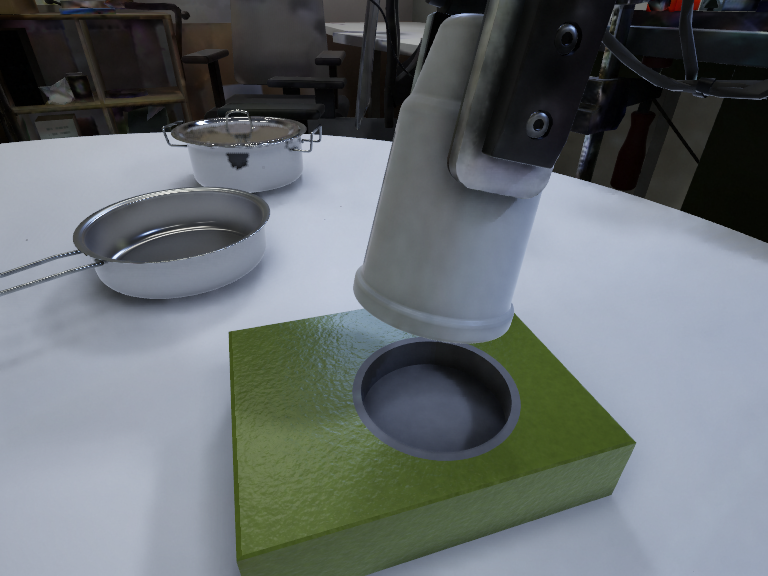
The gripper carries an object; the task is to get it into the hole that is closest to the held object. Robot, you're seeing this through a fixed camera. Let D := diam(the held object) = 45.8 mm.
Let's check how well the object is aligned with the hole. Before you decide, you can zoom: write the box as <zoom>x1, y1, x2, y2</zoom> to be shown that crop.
<zoom>140, 130, 580, 570</zoom>
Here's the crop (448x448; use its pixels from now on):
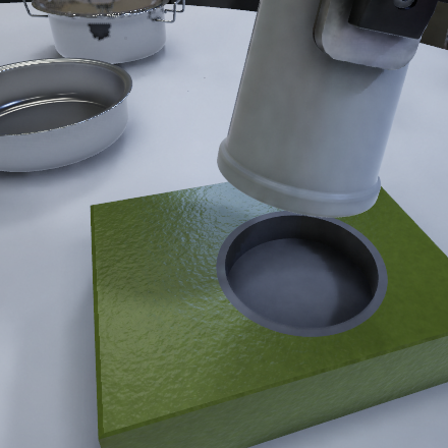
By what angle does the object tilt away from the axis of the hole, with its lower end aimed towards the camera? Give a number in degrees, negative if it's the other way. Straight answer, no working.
11
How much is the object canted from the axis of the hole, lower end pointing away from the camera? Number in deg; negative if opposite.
-11
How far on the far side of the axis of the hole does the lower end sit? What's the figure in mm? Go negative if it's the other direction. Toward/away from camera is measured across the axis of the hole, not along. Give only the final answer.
3.5
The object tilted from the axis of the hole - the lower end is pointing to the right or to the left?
Left
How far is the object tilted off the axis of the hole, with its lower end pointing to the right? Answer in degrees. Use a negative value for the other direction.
-9
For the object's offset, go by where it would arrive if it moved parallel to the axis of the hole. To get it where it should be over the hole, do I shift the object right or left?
right
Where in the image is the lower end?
(295, 176)
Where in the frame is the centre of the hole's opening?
(300, 263)
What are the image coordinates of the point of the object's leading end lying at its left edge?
(217, 158)
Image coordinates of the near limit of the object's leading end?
(293, 215)
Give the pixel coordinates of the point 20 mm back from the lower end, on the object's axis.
(313, 110)
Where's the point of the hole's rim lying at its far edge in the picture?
(304, 215)
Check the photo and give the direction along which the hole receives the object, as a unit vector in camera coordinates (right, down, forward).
[-0.01, 0.84, 0.54]
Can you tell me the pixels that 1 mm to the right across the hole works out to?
3.2
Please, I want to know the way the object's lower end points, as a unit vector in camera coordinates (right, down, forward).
[-0.19, 0.90, 0.38]
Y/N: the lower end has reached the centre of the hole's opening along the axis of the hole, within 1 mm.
No
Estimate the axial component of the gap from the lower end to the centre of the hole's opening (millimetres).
30.3
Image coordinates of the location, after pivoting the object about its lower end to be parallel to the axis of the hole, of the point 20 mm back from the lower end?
(300, 113)
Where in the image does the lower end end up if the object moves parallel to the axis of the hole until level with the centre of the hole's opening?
(289, 254)
